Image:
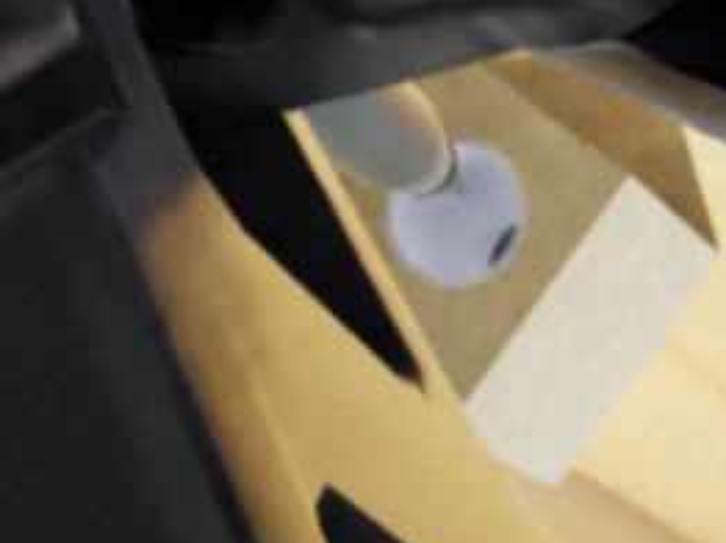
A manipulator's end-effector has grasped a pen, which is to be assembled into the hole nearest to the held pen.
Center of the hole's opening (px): (452, 209)
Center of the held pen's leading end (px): (458, 189)
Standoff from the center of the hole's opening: 9.9 mm
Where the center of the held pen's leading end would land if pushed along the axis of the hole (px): (493, 214)
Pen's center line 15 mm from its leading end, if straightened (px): (401, 147)
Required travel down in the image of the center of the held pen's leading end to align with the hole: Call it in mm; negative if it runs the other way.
-1.1
